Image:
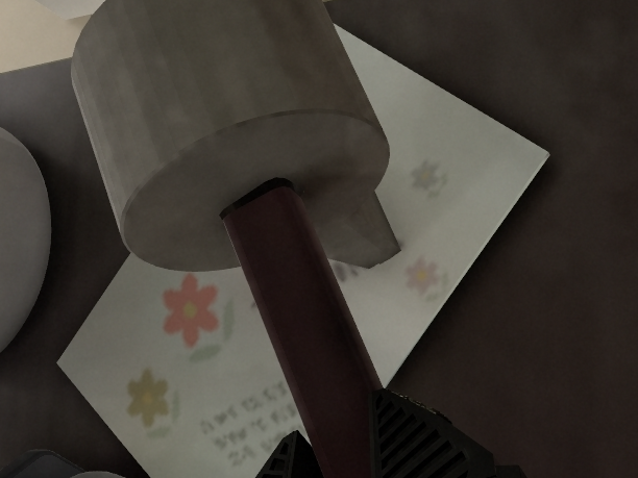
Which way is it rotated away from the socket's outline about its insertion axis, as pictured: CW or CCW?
CW
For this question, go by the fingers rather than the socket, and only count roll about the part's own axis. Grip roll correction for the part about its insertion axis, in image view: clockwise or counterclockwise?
counterclockwise
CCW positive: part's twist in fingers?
-5.6°
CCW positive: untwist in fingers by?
+5.6°
